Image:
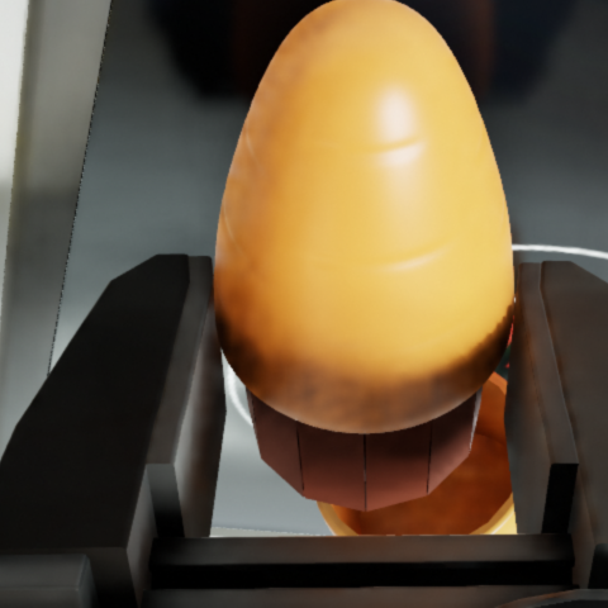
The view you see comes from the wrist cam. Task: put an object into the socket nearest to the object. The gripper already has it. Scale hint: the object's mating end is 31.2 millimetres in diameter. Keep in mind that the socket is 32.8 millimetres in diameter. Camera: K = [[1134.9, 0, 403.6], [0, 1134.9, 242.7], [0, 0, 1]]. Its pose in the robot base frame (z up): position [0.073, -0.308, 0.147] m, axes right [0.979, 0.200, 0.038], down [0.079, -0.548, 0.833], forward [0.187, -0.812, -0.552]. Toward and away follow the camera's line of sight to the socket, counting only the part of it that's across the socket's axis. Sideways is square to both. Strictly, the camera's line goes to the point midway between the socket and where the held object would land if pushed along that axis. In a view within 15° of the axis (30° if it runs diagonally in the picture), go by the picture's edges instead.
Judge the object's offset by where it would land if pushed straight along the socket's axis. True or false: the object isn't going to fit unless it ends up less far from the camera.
False

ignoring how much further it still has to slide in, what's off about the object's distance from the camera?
it's too close

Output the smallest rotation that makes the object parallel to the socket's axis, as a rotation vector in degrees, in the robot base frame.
[0, 2, 14]

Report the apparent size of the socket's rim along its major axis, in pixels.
208 px

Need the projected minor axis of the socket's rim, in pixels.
180 px

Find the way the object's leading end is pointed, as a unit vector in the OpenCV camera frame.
[-0.03, 0.64, 0.77]

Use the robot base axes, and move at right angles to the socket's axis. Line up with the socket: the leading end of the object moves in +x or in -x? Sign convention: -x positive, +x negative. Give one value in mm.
-2.5

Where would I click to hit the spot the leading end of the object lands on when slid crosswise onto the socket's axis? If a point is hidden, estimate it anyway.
[381, 360]

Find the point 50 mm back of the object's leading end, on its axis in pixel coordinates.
[364, 154]

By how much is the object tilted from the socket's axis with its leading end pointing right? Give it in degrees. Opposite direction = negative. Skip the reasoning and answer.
-13

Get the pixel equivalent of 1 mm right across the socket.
6.2

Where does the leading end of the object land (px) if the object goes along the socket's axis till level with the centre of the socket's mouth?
[406, 494]

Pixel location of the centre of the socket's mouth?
[420, 451]

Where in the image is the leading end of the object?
[364, 406]

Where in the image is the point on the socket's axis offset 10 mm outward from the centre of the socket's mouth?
[407, 421]

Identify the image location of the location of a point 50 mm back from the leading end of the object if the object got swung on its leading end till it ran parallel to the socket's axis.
[250, 168]

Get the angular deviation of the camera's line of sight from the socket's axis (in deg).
30 deg
